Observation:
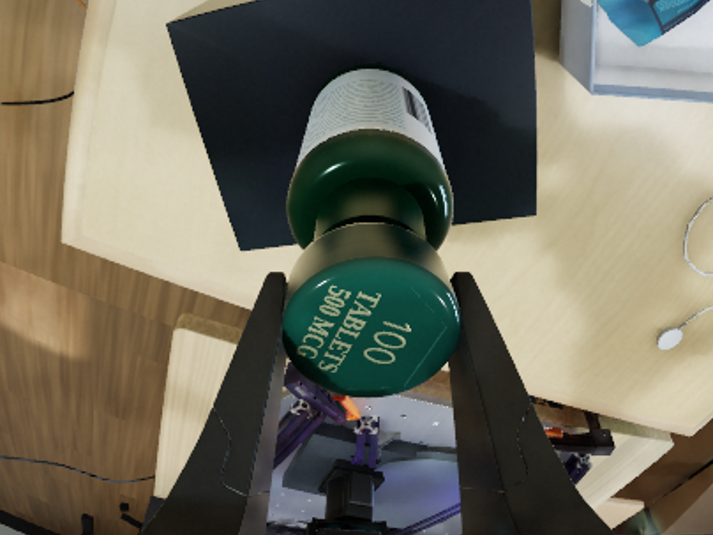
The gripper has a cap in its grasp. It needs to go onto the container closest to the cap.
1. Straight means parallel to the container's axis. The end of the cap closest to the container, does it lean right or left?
It leans left.

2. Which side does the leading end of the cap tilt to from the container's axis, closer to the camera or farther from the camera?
farther

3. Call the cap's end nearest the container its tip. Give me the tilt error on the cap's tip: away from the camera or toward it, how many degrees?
Away from the camera, 5°

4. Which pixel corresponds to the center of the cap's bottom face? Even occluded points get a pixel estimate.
(368, 292)

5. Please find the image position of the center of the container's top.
(369, 265)

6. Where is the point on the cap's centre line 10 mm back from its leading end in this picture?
(370, 317)

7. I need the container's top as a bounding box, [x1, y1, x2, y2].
[310, 215, 429, 309]

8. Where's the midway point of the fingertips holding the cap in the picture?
(362, 278)

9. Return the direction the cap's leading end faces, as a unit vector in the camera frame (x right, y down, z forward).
[0.03, -0.53, 0.85]

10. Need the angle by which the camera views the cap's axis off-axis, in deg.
36

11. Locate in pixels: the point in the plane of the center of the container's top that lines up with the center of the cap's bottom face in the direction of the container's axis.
(368, 266)

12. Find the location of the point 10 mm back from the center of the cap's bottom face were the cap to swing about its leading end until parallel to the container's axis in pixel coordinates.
(367, 320)
